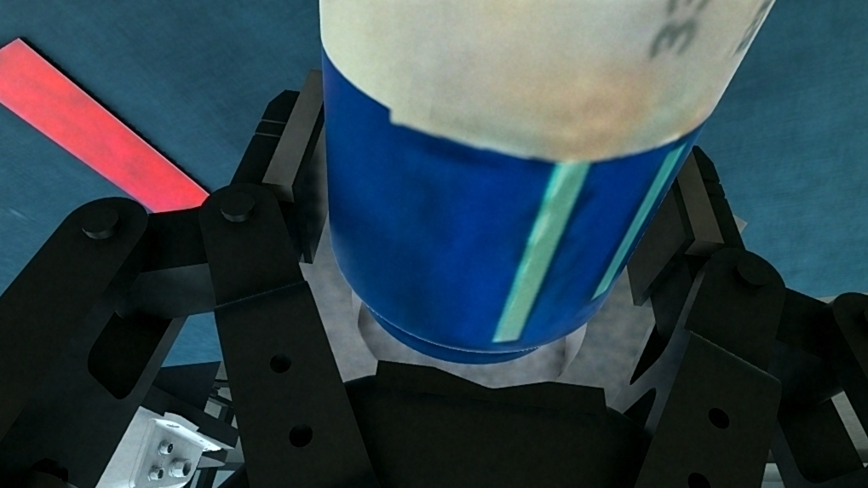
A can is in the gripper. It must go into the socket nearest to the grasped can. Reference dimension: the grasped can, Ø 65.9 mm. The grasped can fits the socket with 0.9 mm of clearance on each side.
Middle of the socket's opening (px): (470, 288)
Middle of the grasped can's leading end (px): (464, 271)
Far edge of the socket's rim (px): (489, 199)
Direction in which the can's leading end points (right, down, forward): [-0.11, 0.70, 0.71]
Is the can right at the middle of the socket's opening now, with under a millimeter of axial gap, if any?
No
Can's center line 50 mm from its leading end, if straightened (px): (494, 121)
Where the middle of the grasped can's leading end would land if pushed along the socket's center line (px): (457, 303)
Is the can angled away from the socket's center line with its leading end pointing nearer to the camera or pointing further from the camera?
Nearer
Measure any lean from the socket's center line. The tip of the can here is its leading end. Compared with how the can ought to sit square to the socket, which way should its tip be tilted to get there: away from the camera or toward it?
Away from the camera
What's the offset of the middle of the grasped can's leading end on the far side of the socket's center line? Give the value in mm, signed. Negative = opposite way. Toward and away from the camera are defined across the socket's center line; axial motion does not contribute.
-5.7
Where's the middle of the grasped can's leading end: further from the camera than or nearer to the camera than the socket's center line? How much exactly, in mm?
Nearer, 5.7 mm
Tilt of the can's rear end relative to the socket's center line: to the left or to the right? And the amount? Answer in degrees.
Right, 1 degree
